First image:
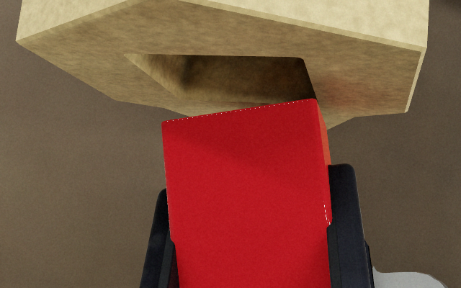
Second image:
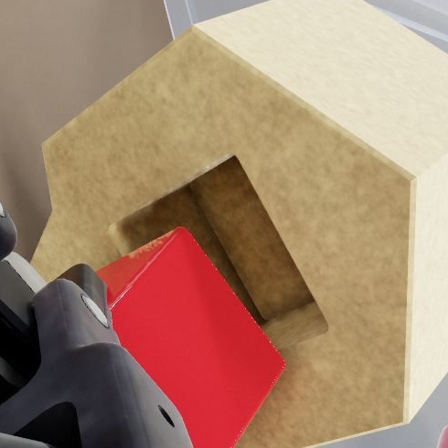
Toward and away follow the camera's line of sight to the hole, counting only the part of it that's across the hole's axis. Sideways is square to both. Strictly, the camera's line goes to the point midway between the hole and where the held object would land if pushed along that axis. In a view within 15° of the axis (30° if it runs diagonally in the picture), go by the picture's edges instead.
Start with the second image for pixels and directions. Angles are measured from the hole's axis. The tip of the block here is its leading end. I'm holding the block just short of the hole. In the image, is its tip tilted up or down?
Up

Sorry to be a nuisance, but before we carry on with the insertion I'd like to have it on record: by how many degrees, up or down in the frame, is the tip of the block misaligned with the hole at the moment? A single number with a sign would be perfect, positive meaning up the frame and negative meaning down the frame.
+10.9°

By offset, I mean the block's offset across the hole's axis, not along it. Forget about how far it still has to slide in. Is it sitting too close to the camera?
No

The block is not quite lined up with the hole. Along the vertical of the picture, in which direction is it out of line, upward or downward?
Downward

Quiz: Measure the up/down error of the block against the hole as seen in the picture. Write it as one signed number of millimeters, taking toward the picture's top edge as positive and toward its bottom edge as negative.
-3 mm

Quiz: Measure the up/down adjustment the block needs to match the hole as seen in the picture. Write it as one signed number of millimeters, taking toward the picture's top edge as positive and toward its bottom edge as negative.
+3 mm
